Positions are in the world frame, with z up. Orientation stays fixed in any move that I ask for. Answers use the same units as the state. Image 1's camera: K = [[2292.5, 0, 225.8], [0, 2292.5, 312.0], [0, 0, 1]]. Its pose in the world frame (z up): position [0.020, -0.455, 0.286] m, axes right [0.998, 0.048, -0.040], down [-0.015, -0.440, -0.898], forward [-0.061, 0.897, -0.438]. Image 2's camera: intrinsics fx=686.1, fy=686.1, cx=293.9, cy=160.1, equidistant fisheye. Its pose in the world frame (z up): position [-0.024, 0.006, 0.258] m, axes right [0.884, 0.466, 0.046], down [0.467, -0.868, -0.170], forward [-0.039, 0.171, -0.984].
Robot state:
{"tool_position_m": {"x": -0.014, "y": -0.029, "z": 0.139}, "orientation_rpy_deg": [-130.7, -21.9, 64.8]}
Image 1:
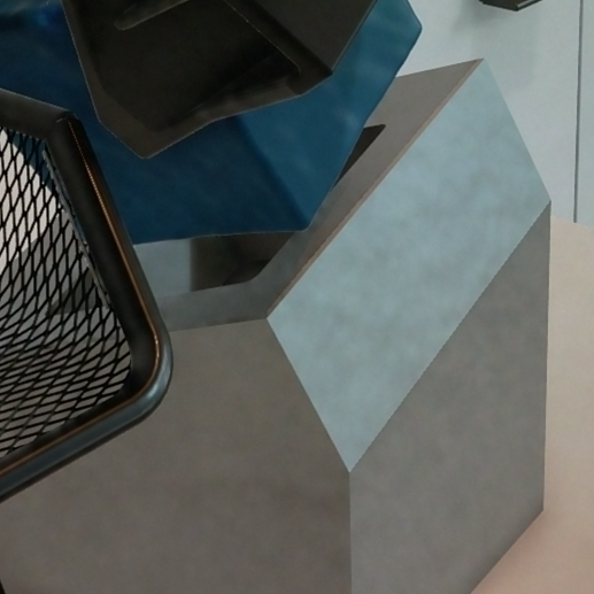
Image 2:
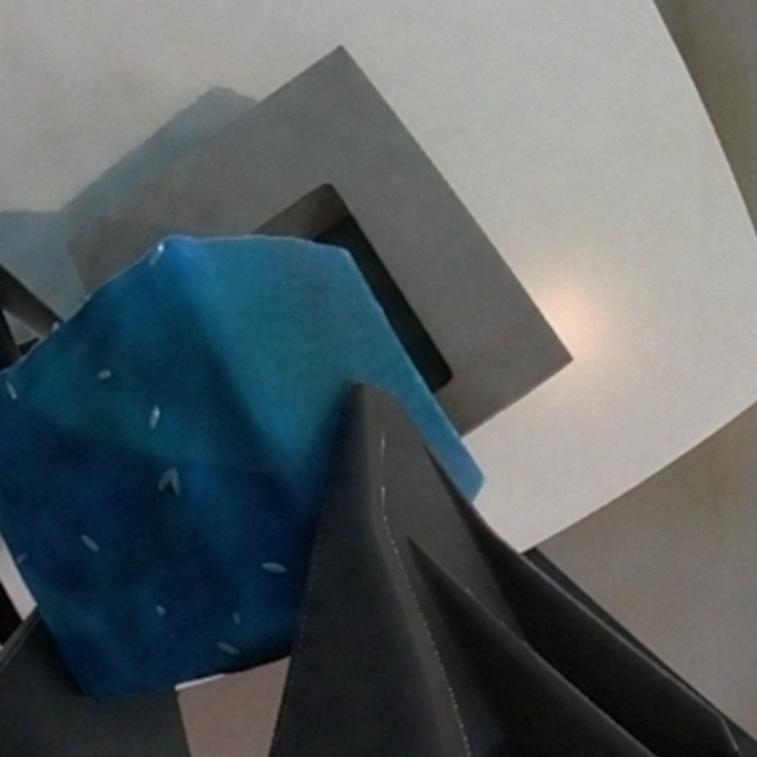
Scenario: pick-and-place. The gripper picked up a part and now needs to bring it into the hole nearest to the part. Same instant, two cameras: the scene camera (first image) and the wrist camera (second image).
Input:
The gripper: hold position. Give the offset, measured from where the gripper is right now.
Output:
{"x": 0.000, "y": 0.000, "z": 0.000}
